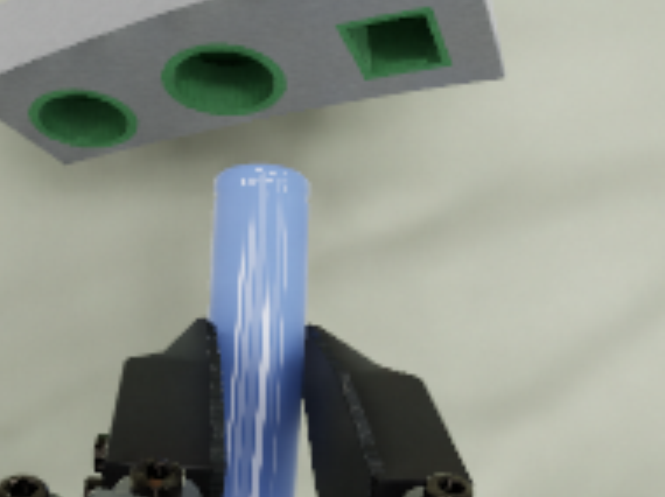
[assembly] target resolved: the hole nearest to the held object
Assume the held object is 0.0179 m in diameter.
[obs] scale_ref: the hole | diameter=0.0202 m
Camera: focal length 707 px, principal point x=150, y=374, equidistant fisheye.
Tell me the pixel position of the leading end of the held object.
x=262, y=178

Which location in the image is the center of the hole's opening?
x=223, y=82

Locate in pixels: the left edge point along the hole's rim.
x=172, y=79

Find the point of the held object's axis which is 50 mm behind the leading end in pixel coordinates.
x=250, y=445

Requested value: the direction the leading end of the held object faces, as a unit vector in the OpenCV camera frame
[0.06, -1.00, 0.04]

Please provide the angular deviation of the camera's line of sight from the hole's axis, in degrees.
54.0°

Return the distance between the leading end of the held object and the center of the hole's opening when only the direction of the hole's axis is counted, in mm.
19.8 mm

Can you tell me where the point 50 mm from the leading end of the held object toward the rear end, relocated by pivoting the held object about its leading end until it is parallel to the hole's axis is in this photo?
x=245, y=443

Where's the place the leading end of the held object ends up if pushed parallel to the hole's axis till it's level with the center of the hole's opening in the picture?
x=265, y=93

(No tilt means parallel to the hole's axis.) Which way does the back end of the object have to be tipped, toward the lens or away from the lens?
Toward the lens

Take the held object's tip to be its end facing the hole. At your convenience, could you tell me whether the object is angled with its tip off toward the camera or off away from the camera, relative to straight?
Toward

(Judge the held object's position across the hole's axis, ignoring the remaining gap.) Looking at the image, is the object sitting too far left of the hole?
No

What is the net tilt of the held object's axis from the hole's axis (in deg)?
9.7°
